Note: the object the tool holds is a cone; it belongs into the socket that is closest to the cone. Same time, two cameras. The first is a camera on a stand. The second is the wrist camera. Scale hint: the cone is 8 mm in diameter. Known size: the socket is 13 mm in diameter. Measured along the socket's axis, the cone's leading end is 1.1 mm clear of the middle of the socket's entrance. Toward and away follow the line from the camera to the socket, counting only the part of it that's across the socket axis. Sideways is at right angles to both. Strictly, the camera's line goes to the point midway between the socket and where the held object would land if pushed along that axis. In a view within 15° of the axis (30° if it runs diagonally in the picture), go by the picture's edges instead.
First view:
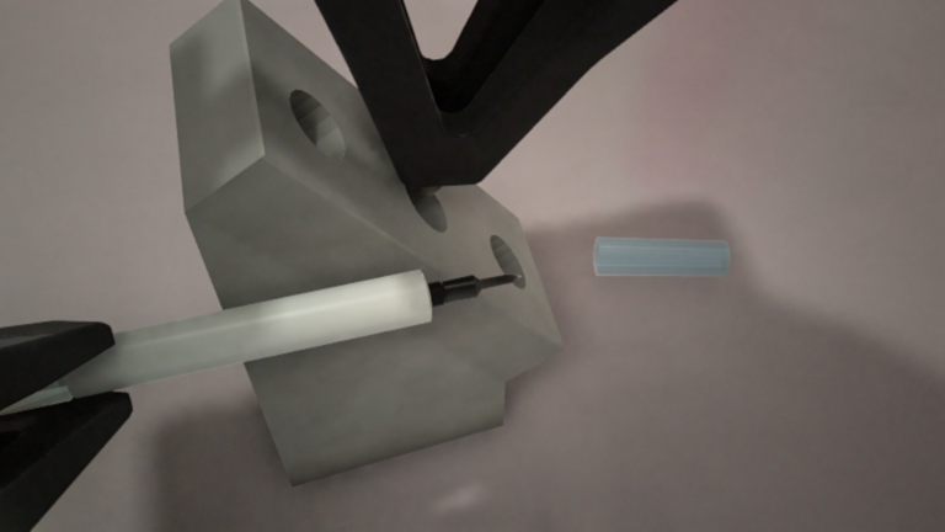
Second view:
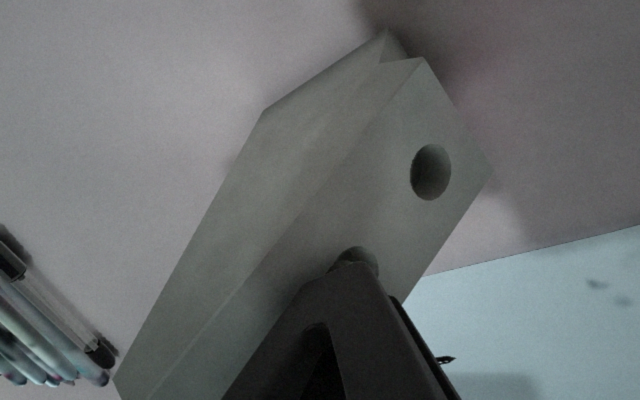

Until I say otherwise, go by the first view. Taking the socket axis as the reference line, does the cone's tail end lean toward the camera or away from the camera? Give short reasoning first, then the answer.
If it were straight, the cone would be seen about 70° from end-on
It's seen about 63° from end-on
Its tail end leans 70 - 63 = 7° toward the camera, so its leading end points away from the camera
Final answer: toward
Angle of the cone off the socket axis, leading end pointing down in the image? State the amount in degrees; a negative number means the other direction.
7
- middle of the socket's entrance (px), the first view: (425, 202)
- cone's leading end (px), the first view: (418, 178)
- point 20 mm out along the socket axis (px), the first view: (515, 144)
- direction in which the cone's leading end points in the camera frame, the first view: [-0.69, 0.54, 0.47]
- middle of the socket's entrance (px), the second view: (354, 276)
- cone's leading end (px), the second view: (340, 278)
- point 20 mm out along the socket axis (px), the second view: (422, 305)
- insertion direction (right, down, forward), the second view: [-0.54, -0.13, 0.83]
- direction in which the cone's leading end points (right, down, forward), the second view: [-0.42, -0.26, 0.87]
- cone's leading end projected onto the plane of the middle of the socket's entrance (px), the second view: (337, 276)
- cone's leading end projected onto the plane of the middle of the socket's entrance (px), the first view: (413, 181)
